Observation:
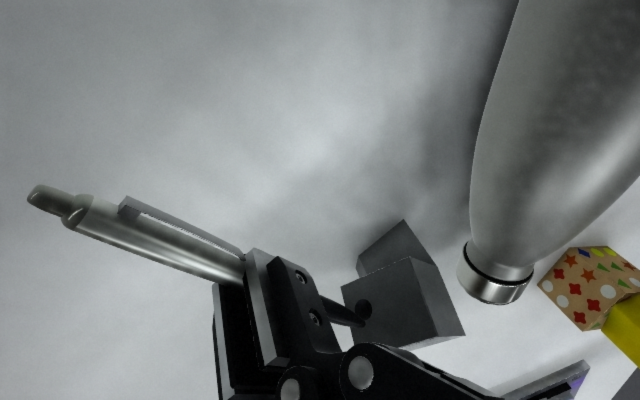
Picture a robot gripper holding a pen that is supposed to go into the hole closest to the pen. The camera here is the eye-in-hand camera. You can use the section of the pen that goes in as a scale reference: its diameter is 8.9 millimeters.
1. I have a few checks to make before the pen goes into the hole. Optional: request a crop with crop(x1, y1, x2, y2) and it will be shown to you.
crop(300, 280, 400, 380)
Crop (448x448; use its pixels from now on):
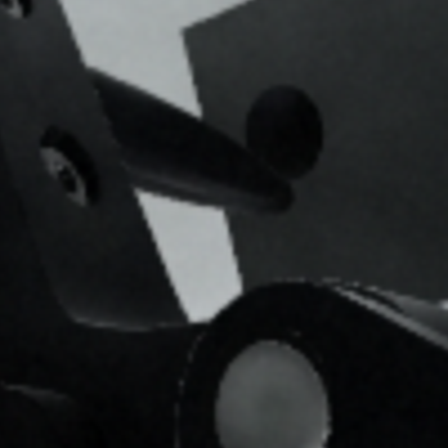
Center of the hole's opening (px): x=283, y=132
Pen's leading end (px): x=282, y=197
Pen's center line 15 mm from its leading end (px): x=209, y=167
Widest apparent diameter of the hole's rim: 97 px
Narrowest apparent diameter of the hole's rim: 78 px
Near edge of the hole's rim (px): x=323, y=134
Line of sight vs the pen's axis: 31°
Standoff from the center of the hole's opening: 3 mm
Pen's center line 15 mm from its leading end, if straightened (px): x=202, y=195
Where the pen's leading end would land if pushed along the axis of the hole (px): x=299, y=197
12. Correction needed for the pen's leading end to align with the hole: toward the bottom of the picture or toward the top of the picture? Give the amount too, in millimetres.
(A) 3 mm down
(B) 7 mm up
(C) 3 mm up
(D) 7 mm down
B
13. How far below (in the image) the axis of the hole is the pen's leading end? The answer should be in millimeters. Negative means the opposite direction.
7
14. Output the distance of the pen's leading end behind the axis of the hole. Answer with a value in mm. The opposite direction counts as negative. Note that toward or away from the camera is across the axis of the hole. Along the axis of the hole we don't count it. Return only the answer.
-2
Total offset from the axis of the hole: 7 mm
